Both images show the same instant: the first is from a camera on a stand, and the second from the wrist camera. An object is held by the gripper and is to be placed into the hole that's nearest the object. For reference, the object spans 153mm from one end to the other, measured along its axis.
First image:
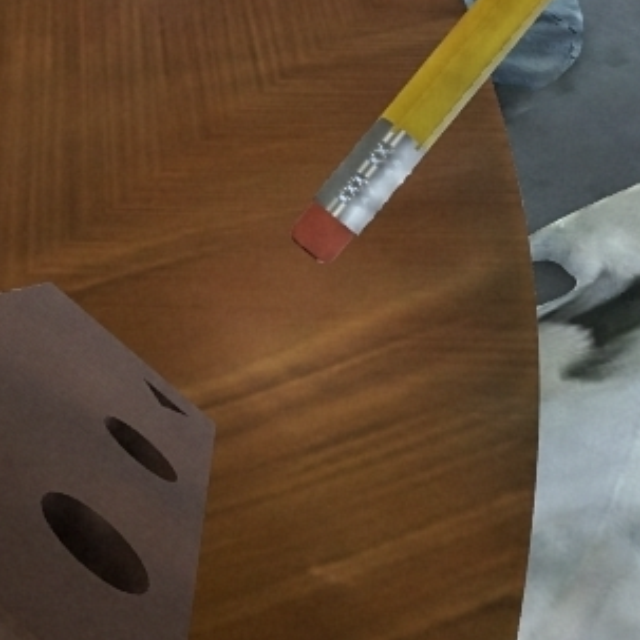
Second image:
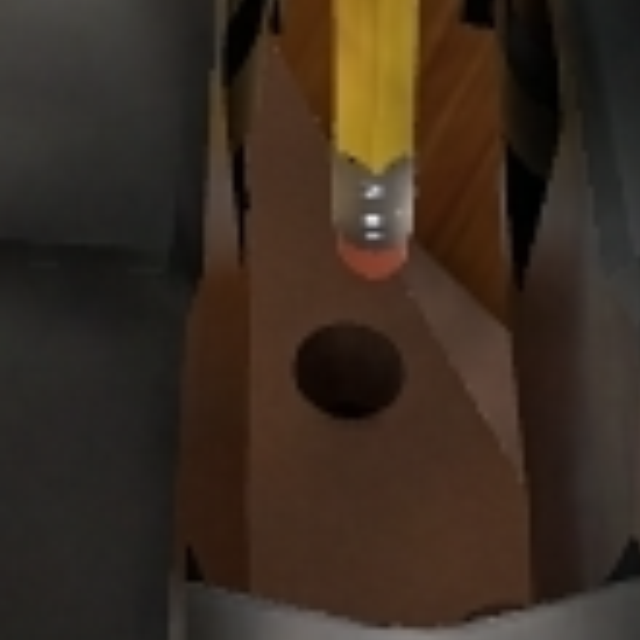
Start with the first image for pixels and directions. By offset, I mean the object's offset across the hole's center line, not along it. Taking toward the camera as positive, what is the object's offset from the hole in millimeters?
6.3 mm
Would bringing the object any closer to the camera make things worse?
Yes
